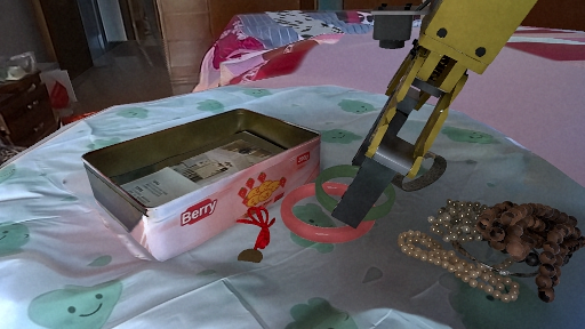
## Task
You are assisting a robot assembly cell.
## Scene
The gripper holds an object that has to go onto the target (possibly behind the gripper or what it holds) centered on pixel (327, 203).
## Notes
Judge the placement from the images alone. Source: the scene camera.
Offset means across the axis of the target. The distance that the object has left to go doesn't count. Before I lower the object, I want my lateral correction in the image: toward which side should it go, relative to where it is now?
The left.

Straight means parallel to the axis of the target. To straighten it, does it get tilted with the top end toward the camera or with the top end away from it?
Top away

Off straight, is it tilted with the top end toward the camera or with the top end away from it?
Top toward

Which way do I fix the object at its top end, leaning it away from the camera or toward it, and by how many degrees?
Away from the camera, 3°

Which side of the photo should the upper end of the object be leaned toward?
The left.

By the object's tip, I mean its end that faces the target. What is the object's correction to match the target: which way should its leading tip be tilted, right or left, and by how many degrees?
Right, 7 degrees
